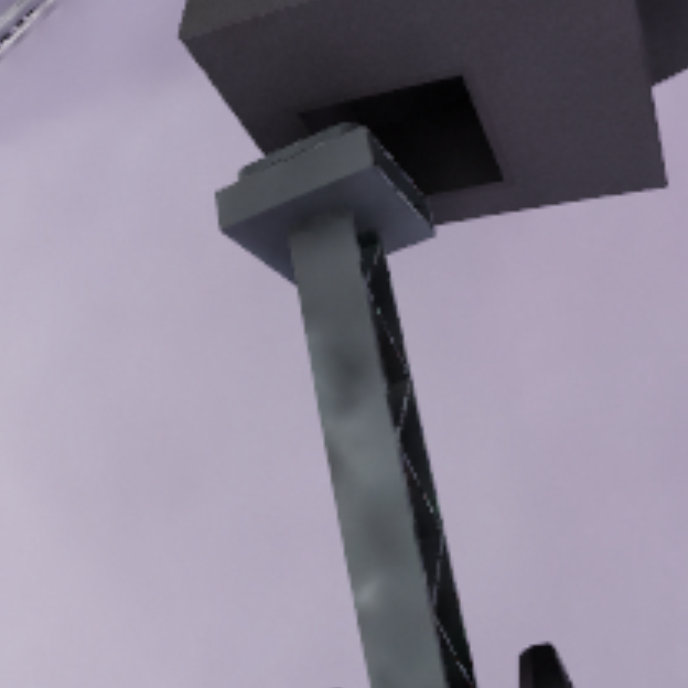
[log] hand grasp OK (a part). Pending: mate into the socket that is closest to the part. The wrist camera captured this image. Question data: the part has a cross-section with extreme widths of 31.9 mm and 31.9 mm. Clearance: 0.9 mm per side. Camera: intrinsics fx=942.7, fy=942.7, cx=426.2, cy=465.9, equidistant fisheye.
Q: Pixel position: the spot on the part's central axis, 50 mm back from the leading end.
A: [365, 405]
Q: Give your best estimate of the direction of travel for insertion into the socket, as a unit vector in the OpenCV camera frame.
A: [0.00, -0.93, 0.37]
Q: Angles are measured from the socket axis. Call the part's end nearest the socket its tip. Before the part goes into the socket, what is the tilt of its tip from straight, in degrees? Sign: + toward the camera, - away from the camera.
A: +5°
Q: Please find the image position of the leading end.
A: [322, 174]
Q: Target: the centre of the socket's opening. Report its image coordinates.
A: [405, 147]
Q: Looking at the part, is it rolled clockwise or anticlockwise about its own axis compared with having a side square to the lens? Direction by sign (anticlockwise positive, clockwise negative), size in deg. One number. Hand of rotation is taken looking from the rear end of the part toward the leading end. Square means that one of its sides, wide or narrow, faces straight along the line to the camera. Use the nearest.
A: 21
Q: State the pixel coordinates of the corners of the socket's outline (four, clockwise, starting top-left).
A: [297, 113], [461, 75], [504, 181], [358, 209]
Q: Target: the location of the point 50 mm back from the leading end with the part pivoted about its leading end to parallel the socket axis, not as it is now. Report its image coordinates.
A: [306, 399]
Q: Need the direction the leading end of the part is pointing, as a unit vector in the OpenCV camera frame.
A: [-0.20, -0.94, 0.27]
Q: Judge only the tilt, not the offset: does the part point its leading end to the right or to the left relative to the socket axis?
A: Left
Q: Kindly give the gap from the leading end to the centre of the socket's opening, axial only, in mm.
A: 9 mm
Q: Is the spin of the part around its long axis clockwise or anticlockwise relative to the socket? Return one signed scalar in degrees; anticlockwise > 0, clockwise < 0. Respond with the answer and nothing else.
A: 4
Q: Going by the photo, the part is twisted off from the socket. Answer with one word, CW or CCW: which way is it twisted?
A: CCW
